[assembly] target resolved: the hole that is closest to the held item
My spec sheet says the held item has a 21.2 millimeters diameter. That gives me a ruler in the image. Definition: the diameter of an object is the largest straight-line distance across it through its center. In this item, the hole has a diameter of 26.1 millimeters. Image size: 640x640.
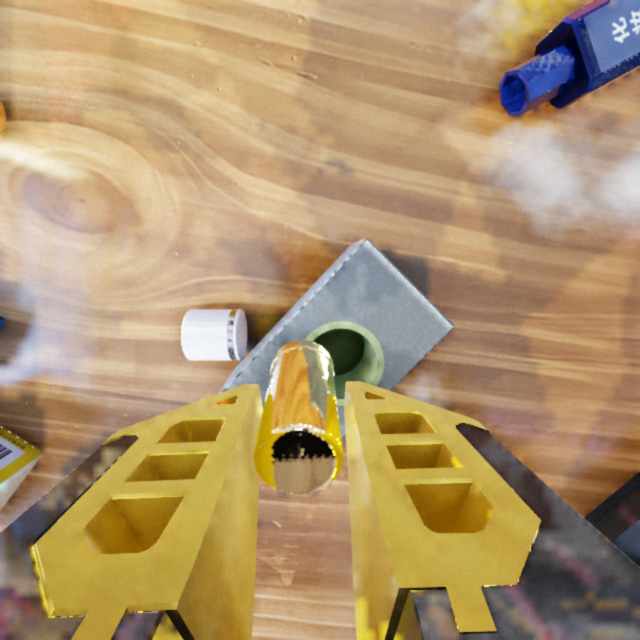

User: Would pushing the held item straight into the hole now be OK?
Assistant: Not yet. Swing the held item's tail end 3° right and 13° toward the camera, pivoting on its leading end. Shift the held item 13 mm right and 2 mm away from the camera. Then push it straight in.
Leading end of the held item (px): [302, 368]
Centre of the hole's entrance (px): [340, 364]
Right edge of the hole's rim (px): [376, 358]
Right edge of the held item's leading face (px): [333, 363]
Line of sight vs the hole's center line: 19°
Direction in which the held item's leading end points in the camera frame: [-0.03, -0.39, 0.92]
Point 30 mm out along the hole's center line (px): [352, 398]
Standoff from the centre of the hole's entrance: 4 mm
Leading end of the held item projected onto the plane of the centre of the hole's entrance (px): [302, 364]
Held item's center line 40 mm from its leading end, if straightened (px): [301, 425]
